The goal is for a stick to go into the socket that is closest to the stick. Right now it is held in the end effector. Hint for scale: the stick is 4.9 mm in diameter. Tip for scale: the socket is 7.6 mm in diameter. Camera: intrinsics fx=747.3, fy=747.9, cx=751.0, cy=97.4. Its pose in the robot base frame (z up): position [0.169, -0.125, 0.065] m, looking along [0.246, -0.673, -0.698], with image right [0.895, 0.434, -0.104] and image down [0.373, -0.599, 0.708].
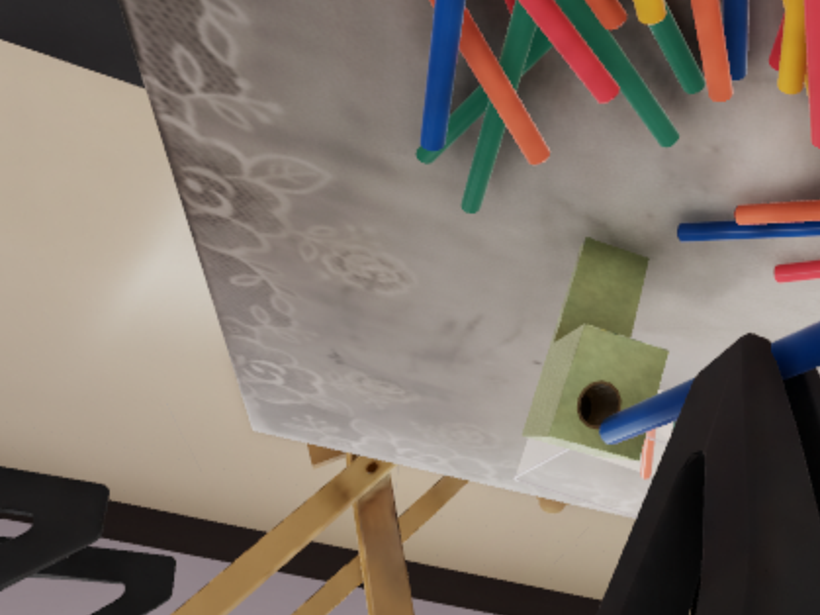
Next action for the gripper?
Swing the stick's tail end 8.5° left and 8.1° toward the bottom of the picture, pivoting on its leading end. Shift the stick 1.1 mm left and 4.6 mm toward the top of the picture. Then guide it straight in.
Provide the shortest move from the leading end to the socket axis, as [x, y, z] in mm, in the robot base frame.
[-2.2, 1.2, -4.0]
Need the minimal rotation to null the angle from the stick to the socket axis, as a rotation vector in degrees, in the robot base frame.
[10, -2, 6]
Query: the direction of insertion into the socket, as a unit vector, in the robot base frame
[0.00, -0.96, -0.28]
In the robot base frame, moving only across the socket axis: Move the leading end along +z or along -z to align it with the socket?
-z
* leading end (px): (611, 430)
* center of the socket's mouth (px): (599, 404)
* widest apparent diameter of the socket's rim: 43 px
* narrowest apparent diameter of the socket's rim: 38 px
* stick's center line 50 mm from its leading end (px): (750, 372)
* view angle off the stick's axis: 23.2°
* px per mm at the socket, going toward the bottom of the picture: 5.6
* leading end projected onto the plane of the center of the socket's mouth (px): (603, 430)
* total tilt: 11.8°
